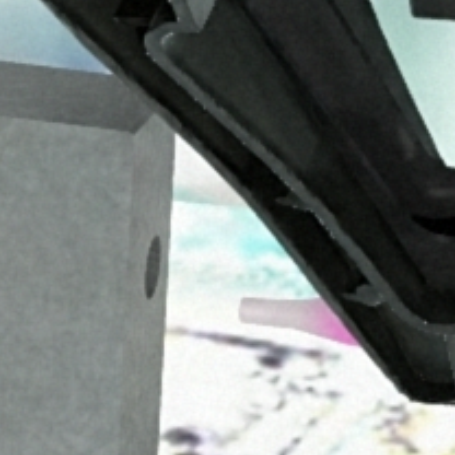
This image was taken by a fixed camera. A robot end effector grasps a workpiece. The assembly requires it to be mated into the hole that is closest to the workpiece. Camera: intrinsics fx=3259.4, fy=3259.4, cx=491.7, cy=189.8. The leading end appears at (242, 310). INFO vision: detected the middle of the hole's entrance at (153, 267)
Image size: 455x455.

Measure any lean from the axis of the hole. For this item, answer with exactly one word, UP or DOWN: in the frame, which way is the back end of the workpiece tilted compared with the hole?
UP
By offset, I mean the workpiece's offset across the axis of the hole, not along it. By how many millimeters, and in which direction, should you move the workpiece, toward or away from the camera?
2.8 mm toward the camera
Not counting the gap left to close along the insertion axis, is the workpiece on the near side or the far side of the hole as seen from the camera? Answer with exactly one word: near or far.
far
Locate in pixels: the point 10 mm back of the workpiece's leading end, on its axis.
(331, 317)
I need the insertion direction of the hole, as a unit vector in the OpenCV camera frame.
[-0.99, -0.12, 0.11]
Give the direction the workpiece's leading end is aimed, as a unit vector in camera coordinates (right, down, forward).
[-0.97, -0.07, 0.22]
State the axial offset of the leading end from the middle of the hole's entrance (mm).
9.7
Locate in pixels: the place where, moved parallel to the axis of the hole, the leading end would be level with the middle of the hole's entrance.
(154, 298)
